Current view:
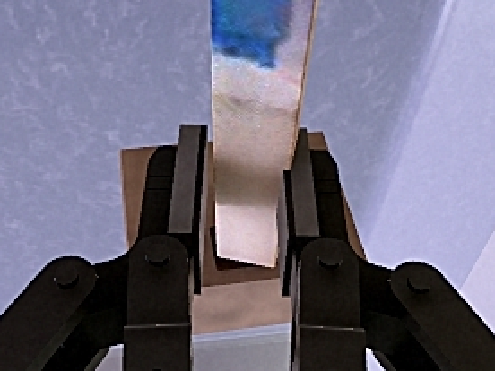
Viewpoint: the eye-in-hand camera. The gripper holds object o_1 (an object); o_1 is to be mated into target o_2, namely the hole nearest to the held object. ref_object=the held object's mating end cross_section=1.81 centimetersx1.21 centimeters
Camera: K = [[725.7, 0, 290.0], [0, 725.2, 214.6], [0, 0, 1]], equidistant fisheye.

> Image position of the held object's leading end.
(249, 245)
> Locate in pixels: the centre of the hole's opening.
(250, 244)
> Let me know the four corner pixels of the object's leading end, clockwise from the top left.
(225, 222), (282, 233), (274, 269), (216, 257)
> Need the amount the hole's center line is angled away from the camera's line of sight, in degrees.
39°
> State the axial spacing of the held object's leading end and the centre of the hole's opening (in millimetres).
2.9 mm
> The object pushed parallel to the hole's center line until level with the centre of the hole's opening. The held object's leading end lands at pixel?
(249, 251)
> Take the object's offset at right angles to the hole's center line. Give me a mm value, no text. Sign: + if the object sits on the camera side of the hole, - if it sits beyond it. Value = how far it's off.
2.9
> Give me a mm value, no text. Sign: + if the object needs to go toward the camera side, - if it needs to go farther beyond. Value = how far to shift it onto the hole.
-2.9
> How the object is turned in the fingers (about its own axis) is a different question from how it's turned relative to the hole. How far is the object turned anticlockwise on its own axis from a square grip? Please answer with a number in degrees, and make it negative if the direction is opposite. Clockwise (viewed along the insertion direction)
-11
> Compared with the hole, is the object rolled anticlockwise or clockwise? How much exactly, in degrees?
Clockwise, 21°
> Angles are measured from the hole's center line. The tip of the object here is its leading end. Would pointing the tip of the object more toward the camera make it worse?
No
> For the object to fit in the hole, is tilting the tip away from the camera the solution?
No
